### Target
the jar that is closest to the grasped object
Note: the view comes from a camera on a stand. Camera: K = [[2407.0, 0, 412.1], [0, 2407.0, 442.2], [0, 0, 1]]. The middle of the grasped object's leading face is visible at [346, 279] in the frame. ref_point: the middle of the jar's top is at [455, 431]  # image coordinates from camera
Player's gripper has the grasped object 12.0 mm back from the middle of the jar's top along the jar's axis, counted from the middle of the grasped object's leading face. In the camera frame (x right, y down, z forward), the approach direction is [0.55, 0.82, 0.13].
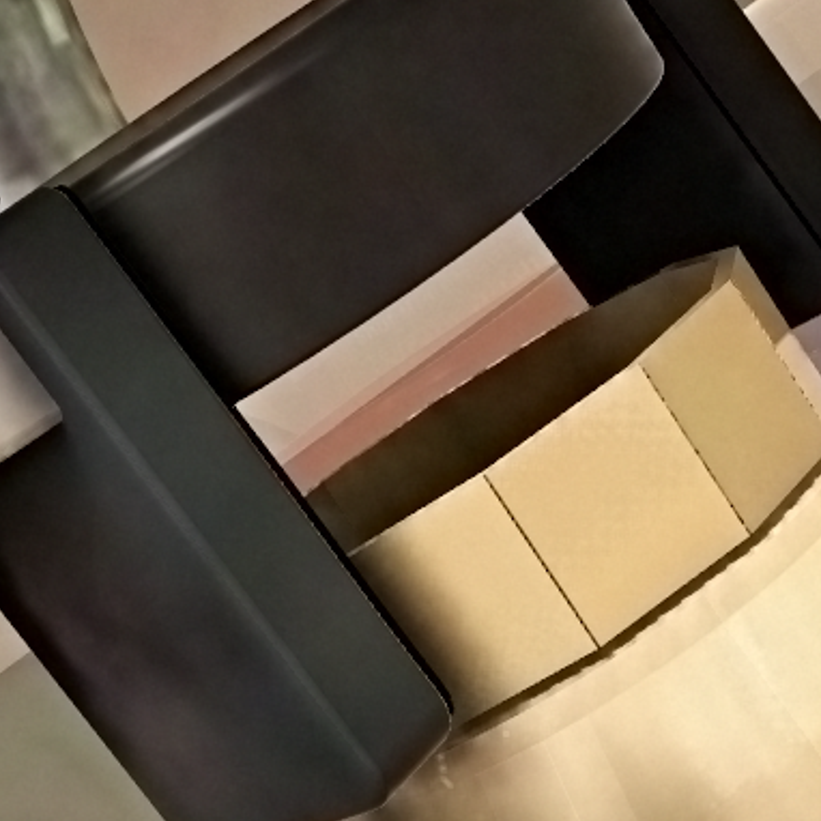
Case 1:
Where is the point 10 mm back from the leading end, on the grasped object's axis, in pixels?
[257, 149]
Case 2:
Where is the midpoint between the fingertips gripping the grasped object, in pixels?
[601, 563]
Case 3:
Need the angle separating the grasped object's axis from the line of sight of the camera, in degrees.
84
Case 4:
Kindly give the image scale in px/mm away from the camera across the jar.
2.1
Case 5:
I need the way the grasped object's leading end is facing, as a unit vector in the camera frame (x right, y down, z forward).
[0.56, 0.81, 0.18]
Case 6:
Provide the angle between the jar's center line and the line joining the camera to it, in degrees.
82
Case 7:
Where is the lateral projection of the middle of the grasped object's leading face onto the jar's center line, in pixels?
[351, 276]
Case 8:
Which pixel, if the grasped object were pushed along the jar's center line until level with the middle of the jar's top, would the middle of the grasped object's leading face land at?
[449, 433]
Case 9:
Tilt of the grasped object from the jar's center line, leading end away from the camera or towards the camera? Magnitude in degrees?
3° away
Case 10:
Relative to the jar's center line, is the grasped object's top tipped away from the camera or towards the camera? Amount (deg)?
3° towards
